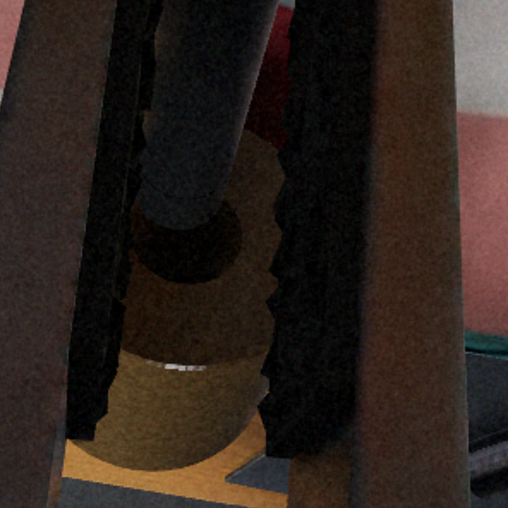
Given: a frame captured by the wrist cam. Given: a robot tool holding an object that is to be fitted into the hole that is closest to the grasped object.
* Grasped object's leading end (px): [178, 189]
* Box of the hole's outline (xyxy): [129, 183, 242, 284]
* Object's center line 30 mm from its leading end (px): [202, 71]
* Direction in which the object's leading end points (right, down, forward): [-0.17, 0.38, 0.91]
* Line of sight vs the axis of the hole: 29 deg
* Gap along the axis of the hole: 7.7 mm
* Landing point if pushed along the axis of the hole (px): [171, 218]
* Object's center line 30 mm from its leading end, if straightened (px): [213, 51]
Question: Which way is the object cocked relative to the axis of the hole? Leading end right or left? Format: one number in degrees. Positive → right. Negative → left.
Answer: 1
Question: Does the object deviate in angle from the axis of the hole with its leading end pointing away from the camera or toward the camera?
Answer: Away
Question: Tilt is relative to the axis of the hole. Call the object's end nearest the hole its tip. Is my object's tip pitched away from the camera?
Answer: Yes.
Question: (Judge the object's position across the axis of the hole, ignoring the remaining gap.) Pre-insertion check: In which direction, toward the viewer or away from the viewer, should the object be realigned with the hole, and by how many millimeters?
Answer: Toward the viewer, 1.5 mm
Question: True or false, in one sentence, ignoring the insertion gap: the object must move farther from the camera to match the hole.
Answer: False, it must not move farther from the camera.
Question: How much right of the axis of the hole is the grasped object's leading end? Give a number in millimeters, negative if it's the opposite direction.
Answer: -2.5
